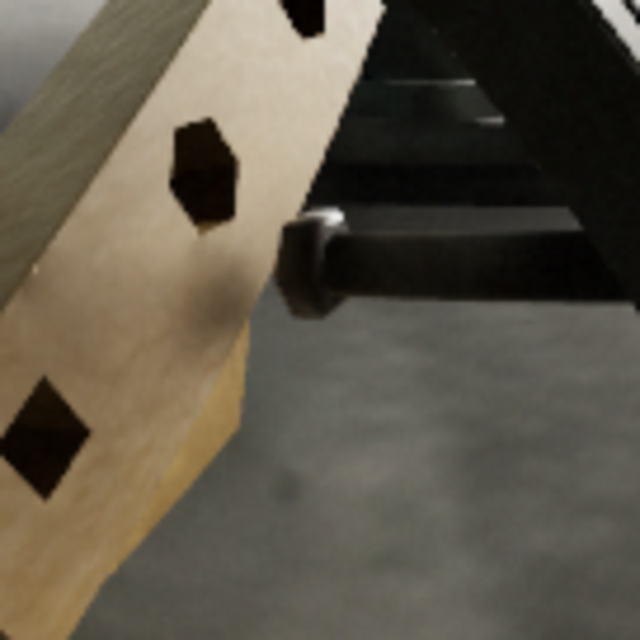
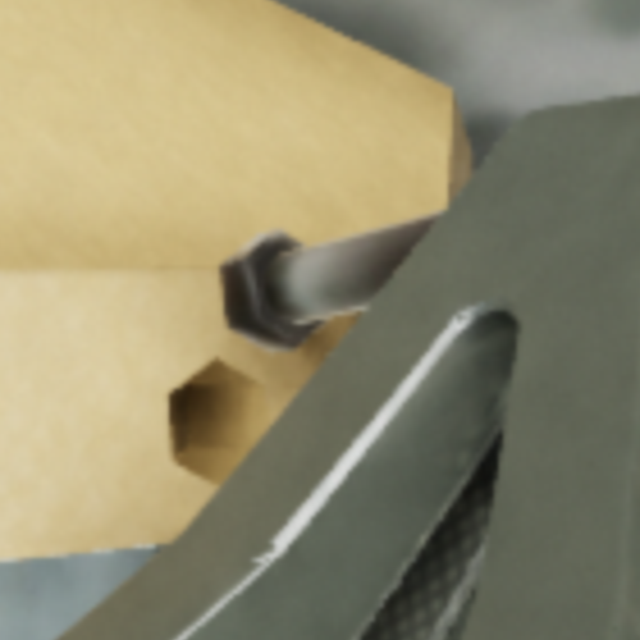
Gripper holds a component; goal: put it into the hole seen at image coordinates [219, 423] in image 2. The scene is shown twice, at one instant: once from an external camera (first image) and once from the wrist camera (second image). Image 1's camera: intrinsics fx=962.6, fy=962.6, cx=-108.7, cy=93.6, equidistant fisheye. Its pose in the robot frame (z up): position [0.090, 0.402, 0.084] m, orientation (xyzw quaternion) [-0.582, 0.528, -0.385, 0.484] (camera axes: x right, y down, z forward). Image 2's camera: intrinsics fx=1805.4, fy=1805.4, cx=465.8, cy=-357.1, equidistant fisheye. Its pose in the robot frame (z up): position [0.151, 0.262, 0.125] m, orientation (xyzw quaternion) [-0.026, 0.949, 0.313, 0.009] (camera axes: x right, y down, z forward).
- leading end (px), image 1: (295, 263)
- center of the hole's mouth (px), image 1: (205, 174)
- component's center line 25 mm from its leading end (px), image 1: (576, 267)
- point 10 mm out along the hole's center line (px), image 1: (304, 156)
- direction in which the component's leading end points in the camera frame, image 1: [-0.59, 0.08, 0.80]
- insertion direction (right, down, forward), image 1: [-0.55, 0.20, 0.81]
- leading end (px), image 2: (259, 295)
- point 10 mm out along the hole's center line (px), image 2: (296, 427)
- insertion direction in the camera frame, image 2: [-0.66, 0.30, 0.68]
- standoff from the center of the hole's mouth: 4.4 mm
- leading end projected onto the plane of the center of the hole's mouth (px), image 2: (226, 297)
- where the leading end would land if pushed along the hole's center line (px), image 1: (253, 267)
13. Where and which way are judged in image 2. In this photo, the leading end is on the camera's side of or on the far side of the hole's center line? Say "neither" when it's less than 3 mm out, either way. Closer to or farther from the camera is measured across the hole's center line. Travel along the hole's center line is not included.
neither
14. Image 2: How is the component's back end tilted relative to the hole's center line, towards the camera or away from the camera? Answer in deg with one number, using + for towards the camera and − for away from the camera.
-2.3
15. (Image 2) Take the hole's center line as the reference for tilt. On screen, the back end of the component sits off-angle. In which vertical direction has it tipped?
Up
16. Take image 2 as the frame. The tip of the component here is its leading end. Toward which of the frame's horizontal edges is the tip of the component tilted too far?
Toward the bottom edge
